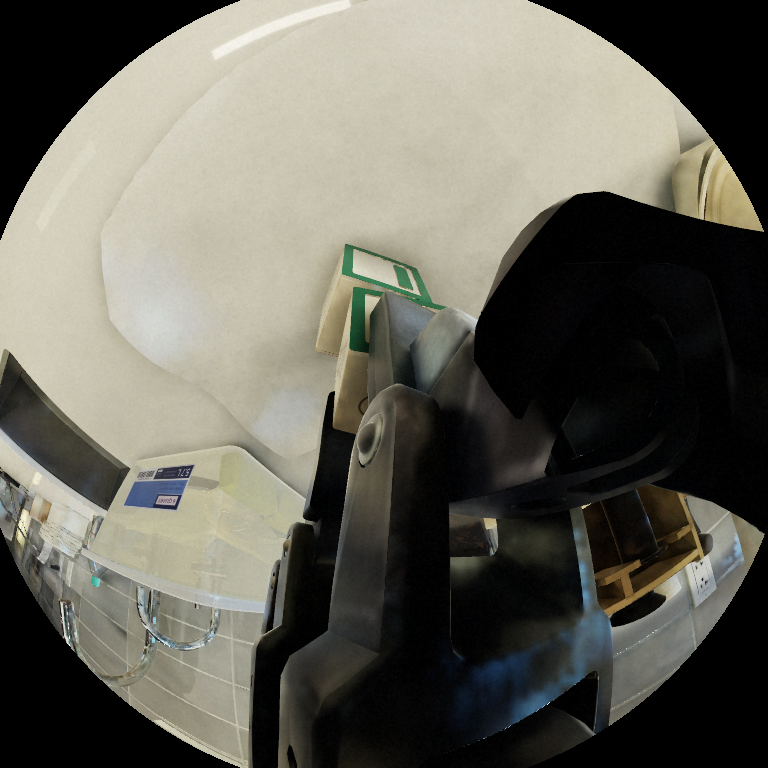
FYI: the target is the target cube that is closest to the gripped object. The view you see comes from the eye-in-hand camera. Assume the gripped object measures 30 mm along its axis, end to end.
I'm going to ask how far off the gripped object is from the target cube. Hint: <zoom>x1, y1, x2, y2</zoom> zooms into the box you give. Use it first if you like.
<zoom>250, 180, 510, 440</zoom>
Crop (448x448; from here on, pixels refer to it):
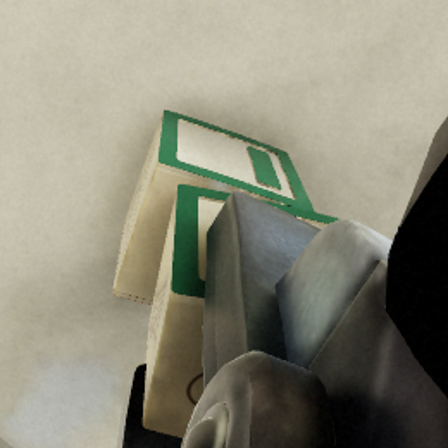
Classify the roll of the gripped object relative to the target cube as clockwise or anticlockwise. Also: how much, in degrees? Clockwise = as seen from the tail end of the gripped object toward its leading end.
anticlockwise, 8°
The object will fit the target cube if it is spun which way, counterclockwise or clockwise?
clockwise
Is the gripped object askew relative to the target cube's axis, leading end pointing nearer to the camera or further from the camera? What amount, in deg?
further, 2°
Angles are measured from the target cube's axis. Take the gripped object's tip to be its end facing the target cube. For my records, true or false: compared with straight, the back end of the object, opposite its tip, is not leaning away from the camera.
True
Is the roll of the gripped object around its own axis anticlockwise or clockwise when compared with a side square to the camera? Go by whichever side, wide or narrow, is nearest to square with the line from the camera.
clockwise
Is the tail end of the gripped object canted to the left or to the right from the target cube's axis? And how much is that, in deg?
left, 1°
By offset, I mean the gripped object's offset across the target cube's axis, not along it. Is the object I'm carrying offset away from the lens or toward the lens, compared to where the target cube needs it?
It's offset away from the lens.
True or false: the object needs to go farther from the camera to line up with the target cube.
False
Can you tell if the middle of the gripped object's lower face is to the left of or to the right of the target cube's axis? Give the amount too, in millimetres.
right, 6 mm
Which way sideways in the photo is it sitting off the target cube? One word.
right
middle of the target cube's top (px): (209, 255)
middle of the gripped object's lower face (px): (241, 271)
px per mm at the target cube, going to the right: 5.4
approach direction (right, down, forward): [-0.09, -0.72, 0.69]
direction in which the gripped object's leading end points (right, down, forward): [-0.06, -0.70, 0.72]
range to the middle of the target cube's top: 9.0 cm
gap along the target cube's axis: 3 mm
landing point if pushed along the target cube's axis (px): (240, 262)
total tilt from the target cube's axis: 2°
